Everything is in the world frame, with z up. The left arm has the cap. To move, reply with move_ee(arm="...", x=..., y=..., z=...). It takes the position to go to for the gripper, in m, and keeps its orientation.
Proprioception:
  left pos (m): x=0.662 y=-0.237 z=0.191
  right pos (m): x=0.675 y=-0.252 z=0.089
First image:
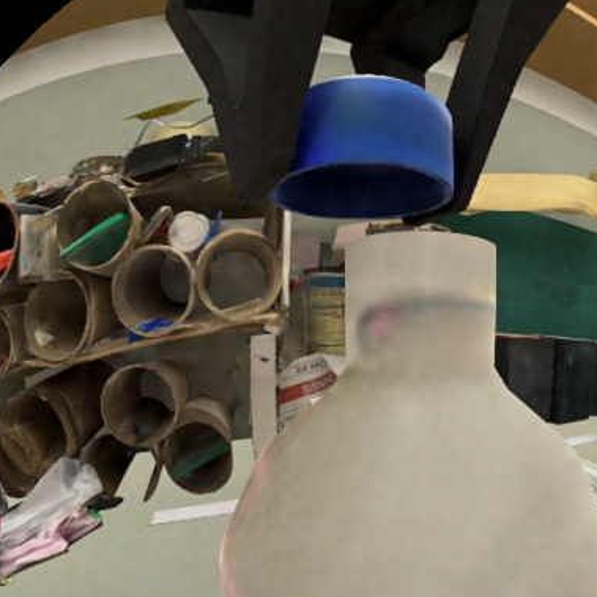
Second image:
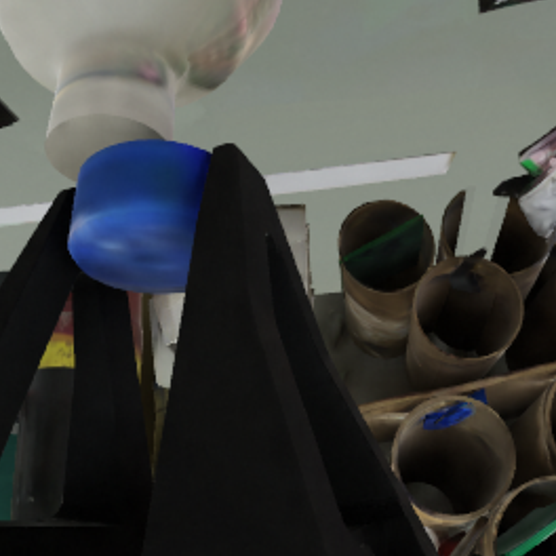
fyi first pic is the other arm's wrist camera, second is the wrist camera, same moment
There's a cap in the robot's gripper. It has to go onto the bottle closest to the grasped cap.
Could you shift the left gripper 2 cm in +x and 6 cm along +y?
move_ee(arm="left", x=0.682, y=-0.177, z=0.191)
